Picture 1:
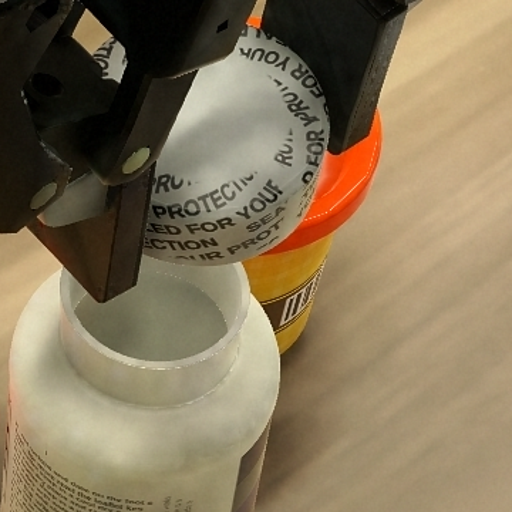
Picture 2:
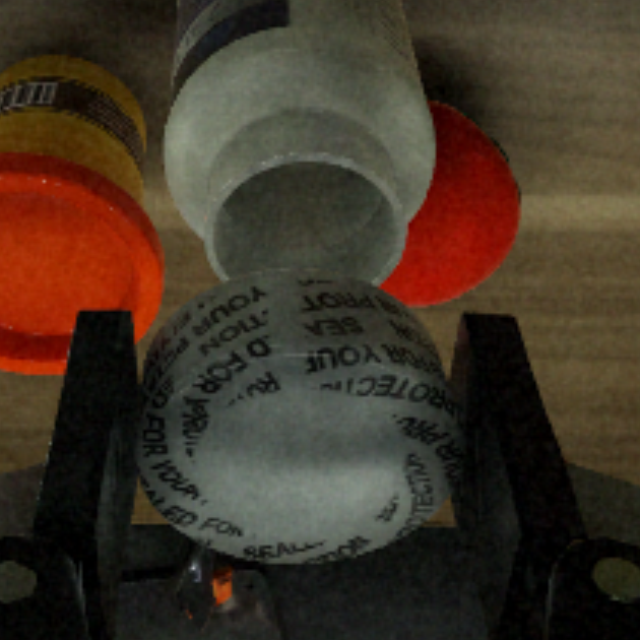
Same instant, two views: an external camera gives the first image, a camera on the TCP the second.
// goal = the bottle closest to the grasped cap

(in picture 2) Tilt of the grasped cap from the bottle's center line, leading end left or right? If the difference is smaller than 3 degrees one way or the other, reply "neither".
neither
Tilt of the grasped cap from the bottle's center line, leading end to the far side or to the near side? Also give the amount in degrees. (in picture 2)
Far side, 1 degree
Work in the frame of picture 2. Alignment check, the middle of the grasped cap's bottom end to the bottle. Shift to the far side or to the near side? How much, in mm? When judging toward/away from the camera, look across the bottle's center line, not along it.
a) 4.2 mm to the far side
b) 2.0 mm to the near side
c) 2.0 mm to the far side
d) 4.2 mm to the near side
c
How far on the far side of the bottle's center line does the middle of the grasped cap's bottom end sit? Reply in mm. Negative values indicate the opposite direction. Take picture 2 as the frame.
-2.0
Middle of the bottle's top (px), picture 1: [155, 289]
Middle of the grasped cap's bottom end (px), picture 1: [195, 171]
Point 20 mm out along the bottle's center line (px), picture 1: [165, 218]
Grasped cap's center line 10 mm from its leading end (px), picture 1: [200, 134]
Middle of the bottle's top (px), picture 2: [305, 238]
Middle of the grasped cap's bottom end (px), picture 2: [288, 373]
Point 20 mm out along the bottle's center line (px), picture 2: [311, 326]
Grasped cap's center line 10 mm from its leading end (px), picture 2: [292, 429]
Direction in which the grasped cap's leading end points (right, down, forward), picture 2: [-0.03, -0.64, 0.76]
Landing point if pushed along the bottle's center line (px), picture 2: [281, 230]
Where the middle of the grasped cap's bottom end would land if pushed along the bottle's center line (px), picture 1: [178, 285]
